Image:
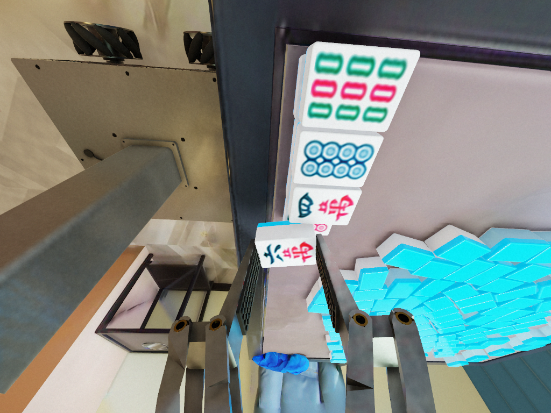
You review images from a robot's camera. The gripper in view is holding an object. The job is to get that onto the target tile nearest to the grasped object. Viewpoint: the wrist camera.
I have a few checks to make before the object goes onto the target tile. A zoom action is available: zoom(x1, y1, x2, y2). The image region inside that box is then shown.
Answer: zoom(210, 120, 390, 300)
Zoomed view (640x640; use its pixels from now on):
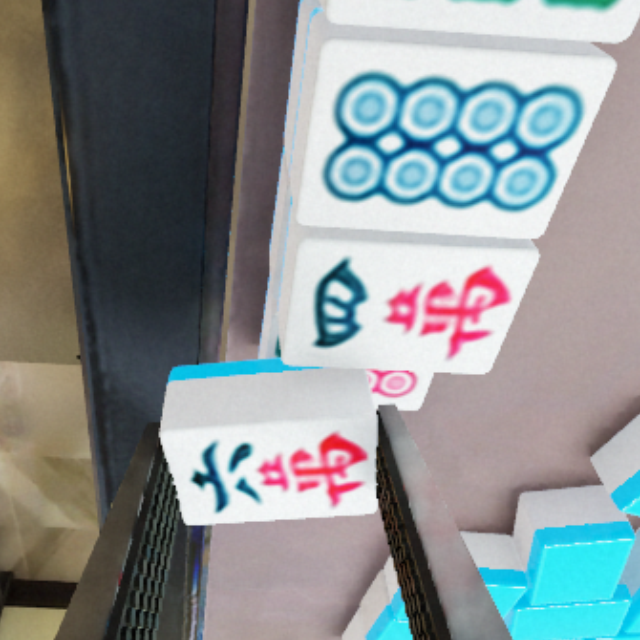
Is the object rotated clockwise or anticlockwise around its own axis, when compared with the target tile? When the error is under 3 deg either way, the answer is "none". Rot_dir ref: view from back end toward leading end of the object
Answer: anticlockwise
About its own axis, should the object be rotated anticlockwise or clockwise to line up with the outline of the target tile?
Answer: clockwise
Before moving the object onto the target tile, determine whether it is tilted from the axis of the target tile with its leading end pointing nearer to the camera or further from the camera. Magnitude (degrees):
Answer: further, 3.7 deg
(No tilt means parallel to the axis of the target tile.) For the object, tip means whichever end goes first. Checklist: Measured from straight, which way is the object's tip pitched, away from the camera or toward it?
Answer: The tip is pitched 3.7° away from the camera.
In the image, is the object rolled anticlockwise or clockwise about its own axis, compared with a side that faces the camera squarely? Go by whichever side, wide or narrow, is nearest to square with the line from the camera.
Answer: anticlockwise
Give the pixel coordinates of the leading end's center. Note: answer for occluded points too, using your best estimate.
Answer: [270, 404]
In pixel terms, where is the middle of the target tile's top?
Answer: [351, 366]
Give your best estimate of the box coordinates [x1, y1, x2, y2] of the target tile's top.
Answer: [258, 312, 455, 412]
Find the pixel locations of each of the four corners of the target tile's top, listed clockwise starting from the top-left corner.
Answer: [271, 312], [455, 324], [420, 412], [258, 403]
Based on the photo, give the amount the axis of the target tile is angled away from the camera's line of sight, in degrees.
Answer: 44.9 deg
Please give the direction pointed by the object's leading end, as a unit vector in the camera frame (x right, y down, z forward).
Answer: [0.02, -0.57, 0.82]
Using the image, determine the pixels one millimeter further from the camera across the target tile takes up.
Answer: 2.4
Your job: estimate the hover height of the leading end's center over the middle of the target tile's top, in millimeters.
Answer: 14.4 mm
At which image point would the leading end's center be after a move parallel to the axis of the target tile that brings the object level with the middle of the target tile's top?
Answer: [268, 368]
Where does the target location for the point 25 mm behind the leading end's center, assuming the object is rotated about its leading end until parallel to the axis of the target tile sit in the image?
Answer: [274, 479]
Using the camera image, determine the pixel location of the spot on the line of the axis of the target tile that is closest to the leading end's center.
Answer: [358, 402]
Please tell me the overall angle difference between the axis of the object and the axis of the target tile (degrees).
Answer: 3.7 deg
